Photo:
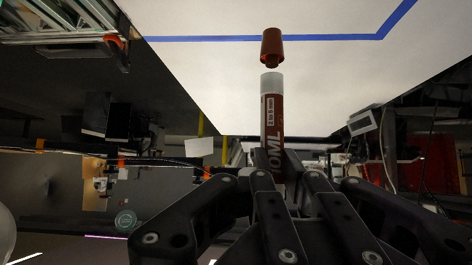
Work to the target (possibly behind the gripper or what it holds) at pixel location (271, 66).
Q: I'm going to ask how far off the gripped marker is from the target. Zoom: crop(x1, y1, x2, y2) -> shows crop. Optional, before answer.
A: crop(230, 30, 330, 130)
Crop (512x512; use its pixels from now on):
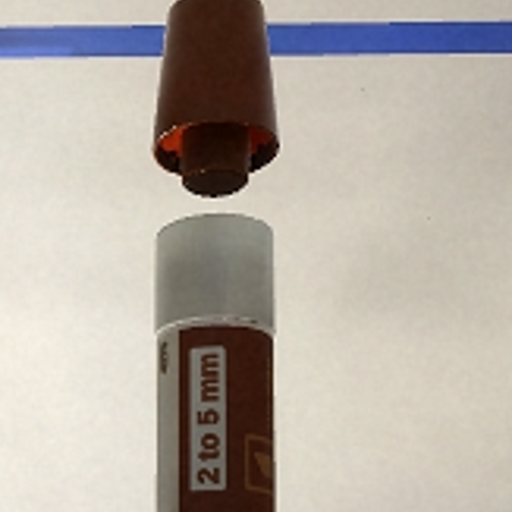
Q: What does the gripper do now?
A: Move the gripped marker 3 mm towards the camera. Then slide it straight on.
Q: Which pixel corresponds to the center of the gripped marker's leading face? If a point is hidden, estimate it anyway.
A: (214, 236)
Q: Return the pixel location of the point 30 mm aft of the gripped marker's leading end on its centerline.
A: (214, 429)
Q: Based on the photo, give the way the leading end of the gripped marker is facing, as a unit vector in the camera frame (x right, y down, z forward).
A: [0.02, -0.99, 0.17]
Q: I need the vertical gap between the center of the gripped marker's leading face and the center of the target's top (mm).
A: 7 mm
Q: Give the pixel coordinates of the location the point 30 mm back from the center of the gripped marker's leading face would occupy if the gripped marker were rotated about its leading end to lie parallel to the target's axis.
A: (213, 428)
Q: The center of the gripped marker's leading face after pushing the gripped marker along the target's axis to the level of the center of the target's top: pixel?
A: (214, 194)
